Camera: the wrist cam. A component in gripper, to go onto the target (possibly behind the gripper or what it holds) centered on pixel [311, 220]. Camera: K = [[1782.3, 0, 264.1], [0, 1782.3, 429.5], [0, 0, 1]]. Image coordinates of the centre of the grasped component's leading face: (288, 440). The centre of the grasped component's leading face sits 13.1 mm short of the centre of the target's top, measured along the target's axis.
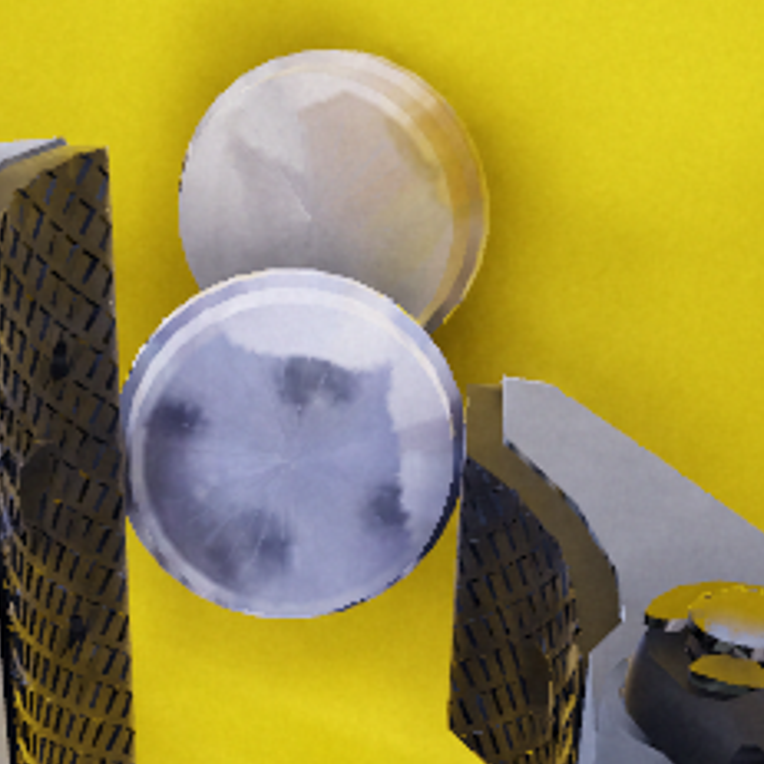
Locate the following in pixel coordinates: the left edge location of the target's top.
(176, 212)

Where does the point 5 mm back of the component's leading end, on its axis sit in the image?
(291, 457)

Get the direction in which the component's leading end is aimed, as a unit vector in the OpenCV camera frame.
[-0.02, -0.23, 0.97]

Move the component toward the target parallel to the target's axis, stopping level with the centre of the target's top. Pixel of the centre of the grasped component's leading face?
(343, 398)

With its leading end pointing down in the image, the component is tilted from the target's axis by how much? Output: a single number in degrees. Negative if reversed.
3

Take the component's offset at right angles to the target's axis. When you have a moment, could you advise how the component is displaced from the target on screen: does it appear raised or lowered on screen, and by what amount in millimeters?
Lowered, 14.3 mm

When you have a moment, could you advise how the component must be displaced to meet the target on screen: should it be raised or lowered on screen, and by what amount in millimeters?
Raised, 14.3 mm

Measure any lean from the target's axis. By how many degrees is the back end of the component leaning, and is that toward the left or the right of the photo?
22°, toward the right.

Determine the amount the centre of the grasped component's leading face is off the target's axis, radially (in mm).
14.6
